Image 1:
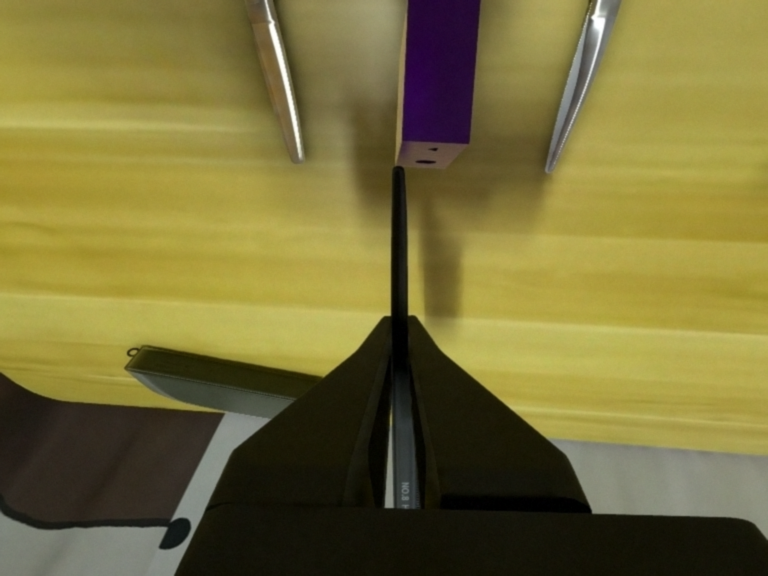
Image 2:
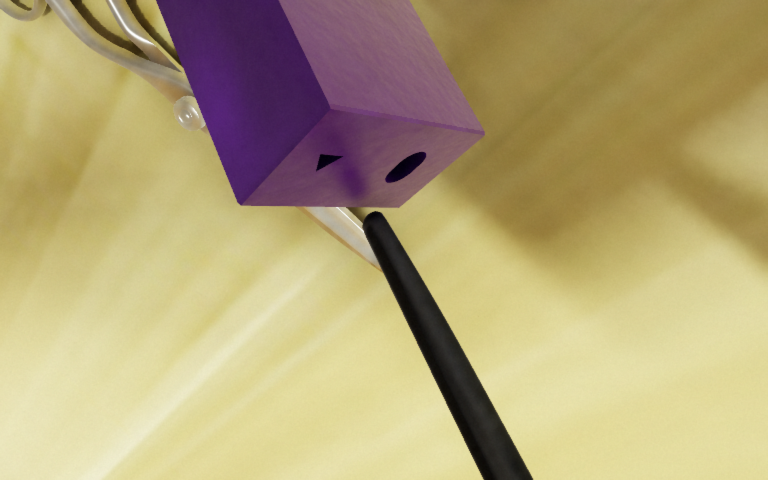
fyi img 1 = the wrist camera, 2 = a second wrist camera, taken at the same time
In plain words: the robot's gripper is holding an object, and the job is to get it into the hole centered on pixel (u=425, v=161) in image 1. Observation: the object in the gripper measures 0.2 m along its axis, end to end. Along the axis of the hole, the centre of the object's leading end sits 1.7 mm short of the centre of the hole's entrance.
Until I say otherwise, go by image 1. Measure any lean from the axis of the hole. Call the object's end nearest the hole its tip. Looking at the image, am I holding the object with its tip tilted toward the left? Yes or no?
Yes

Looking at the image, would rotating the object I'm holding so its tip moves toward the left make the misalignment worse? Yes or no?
Yes

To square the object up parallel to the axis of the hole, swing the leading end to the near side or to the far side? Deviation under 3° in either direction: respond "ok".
ok
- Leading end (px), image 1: (398, 165)
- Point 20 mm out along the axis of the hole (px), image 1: (422, 218)
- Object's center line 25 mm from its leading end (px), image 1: (399, 236)
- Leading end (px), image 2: (369, 215)
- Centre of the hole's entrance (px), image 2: (405, 167)
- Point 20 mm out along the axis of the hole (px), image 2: (468, 290)
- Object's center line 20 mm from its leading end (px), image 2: (430, 330)
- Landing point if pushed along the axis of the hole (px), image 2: (364, 205)
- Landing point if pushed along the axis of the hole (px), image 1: (398, 160)
